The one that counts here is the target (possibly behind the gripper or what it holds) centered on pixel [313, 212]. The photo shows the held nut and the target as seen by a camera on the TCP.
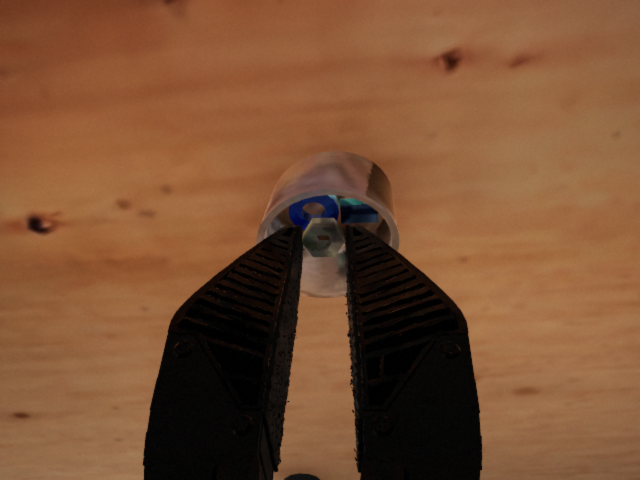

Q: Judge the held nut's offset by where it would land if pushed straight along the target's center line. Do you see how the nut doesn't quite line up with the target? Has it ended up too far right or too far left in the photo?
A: It's ended up too far right.
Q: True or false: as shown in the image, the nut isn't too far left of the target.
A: True
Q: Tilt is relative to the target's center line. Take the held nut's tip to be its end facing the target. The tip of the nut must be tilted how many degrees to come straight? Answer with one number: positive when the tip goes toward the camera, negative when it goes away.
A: +5°
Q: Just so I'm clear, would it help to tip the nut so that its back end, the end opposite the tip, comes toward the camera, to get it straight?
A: No
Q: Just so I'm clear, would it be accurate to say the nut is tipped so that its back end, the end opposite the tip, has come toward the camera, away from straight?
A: Yes
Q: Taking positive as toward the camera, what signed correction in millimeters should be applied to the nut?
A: +2.4 mm
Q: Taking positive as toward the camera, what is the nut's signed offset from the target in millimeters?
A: -2.4 mm
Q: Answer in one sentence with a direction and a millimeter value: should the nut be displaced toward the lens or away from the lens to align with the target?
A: It should be displaced 2.4 mm toward the lens.
